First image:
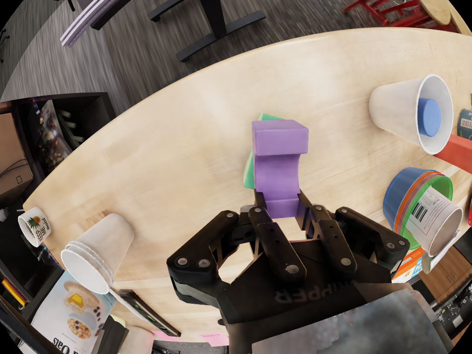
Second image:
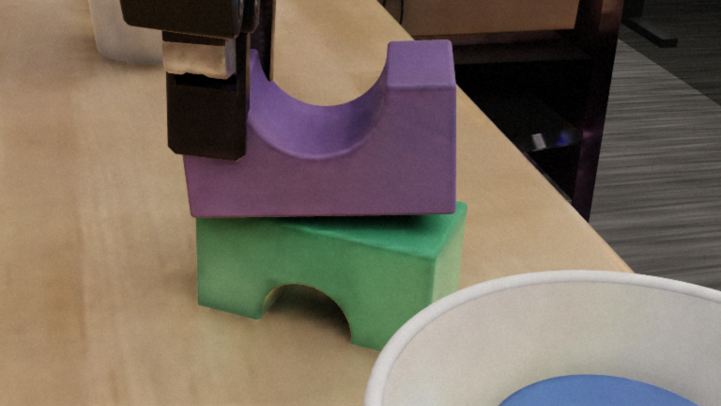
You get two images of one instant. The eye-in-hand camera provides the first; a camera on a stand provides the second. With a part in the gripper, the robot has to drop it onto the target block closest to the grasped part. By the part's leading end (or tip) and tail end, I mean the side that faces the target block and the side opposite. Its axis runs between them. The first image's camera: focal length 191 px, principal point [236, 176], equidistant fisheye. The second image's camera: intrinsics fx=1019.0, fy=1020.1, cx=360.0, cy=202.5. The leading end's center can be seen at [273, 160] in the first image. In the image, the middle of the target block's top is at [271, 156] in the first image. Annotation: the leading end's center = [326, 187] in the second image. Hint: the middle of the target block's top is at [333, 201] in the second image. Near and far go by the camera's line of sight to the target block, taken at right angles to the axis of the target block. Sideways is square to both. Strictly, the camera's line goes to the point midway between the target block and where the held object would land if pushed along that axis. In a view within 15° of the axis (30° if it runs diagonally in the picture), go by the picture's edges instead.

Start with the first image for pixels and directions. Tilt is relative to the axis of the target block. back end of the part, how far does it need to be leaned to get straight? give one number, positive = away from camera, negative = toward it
-4.9°

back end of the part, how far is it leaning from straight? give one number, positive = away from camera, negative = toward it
+4.9°

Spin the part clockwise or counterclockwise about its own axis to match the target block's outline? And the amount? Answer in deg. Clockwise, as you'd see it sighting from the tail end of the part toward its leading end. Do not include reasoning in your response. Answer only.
Clockwise, 17.5 degrees

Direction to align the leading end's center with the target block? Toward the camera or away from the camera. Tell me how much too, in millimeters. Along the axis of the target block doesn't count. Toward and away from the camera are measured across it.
Toward, 2.1 mm

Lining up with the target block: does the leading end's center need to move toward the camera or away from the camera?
Toward
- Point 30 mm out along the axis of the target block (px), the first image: [277, 166]
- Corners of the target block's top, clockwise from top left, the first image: [263, 113], [301, 124], [278, 195], [243, 187]
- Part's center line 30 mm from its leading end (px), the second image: [321, 93]
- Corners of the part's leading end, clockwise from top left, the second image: [212, 162], [451, 158], [456, 216], [189, 219]
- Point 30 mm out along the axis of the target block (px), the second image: [337, 108]
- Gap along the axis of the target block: 4.9 mm
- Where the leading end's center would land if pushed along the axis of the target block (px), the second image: [326, 202]
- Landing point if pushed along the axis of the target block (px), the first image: [272, 158]

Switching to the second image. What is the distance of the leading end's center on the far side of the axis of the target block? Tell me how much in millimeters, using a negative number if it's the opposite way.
-0.5

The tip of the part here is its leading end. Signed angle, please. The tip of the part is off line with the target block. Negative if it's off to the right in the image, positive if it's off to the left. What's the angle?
-5.2°

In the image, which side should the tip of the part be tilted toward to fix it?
Left
